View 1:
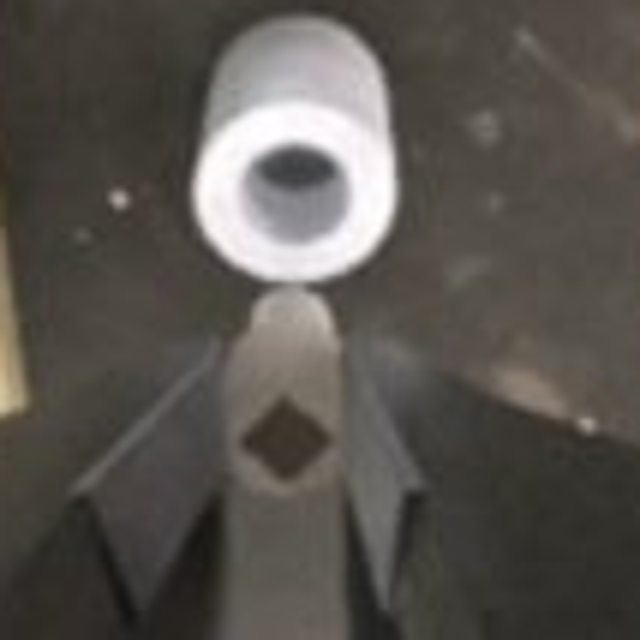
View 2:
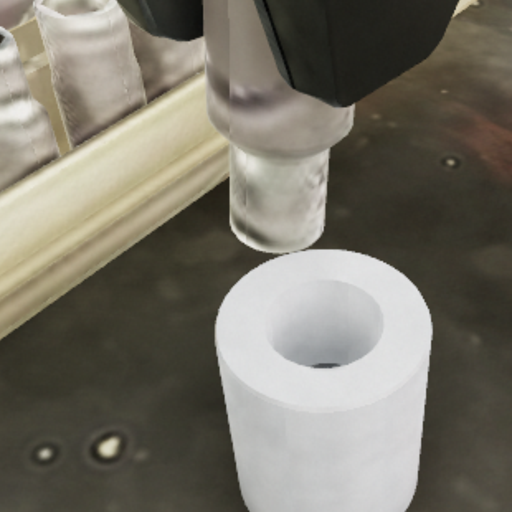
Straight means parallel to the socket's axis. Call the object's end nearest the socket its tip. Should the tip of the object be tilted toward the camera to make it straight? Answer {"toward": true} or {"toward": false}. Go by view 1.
{"toward": true}
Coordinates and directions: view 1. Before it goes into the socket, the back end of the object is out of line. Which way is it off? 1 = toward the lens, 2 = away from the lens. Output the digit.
1
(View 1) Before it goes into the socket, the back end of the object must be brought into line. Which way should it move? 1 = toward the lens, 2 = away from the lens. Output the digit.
2
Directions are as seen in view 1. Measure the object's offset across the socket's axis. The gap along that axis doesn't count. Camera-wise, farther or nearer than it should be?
Farther
